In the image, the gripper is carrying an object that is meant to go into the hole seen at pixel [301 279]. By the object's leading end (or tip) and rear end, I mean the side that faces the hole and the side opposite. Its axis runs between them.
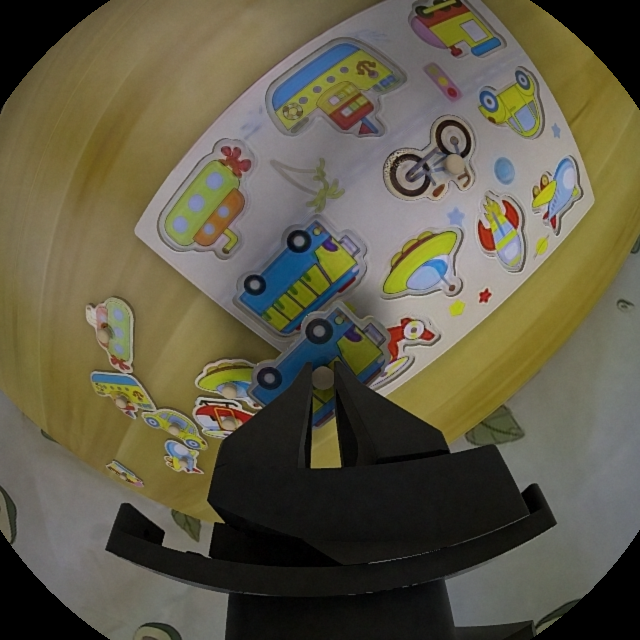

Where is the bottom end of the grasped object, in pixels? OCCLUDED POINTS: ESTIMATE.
(321, 368)
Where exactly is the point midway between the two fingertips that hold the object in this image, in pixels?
(322, 371)
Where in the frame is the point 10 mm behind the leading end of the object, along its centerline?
(322, 376)
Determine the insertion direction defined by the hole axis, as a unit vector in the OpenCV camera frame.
[-0.06, -0.47, 0.88]
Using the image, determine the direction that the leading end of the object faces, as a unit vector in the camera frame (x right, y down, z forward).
[-0.04, -0.21, 0.98]
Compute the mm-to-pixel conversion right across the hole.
1.8
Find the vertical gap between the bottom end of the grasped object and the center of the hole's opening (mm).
32.3
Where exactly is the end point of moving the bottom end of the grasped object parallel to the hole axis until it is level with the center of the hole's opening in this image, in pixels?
(318, 336)
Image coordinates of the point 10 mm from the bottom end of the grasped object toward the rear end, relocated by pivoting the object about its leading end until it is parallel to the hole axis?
(322, 381)
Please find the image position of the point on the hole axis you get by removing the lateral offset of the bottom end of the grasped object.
(301, 303)
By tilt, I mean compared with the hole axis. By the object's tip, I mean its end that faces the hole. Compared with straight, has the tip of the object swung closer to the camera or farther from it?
farther
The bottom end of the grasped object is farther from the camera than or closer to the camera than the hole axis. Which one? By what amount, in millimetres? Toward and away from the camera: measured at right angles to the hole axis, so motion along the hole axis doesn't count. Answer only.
38.9 mm farther
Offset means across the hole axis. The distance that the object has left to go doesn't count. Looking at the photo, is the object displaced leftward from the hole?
No
